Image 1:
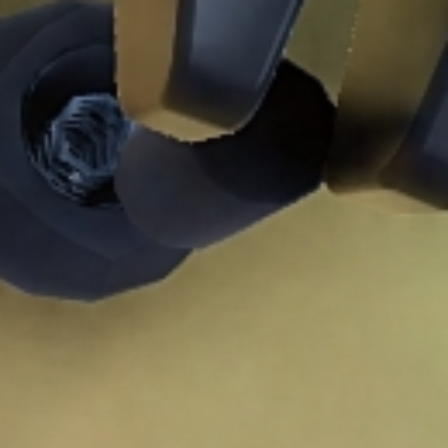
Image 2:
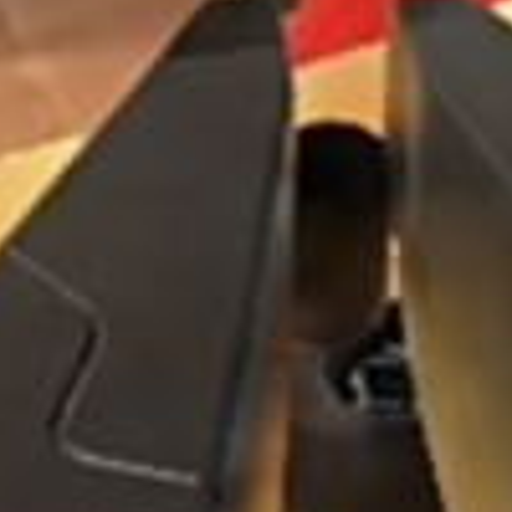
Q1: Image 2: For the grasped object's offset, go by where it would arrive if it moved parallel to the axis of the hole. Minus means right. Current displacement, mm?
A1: 4.5 mm
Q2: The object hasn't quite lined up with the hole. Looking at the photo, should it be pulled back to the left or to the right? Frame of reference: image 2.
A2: It should be pulled back to the right.
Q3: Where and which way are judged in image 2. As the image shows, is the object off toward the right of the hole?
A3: No
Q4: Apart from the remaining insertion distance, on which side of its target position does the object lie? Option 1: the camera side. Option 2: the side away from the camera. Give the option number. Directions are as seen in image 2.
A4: 2
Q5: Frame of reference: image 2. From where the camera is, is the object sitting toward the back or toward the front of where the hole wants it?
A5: back
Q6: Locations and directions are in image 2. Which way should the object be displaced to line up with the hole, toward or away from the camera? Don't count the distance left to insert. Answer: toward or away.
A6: toward
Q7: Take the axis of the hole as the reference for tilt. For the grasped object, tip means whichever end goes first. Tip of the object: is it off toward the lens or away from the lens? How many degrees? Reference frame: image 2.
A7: Away from the lens, 2°
